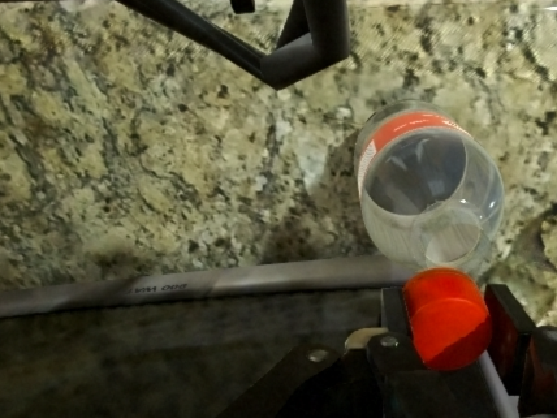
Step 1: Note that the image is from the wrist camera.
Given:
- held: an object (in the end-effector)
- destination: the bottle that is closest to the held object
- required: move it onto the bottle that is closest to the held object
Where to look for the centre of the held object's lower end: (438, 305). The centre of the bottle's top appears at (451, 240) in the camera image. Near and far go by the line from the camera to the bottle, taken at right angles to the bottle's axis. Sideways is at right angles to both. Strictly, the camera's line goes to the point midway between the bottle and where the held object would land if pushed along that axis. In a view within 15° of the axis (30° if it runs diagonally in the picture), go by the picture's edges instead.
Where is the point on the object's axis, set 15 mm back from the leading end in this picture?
(446, 328)
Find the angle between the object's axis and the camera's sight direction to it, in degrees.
32°
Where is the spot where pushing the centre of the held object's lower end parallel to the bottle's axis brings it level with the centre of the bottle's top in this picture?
(425, 266)
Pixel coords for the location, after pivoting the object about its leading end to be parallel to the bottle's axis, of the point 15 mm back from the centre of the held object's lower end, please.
(446, 327)
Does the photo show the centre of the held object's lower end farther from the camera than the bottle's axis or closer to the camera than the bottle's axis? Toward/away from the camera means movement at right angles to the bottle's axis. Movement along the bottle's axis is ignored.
farther
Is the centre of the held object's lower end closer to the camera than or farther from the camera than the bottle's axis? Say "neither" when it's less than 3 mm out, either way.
farther
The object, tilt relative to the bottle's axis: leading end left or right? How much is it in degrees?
right, 1°
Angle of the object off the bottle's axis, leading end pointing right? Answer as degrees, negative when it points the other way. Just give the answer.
1
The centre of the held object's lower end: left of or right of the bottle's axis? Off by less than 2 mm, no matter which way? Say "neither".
left
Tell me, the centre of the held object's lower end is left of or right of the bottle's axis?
left
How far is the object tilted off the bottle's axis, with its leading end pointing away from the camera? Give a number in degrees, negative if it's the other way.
-2
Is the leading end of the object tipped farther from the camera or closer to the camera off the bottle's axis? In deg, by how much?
closer, 2°
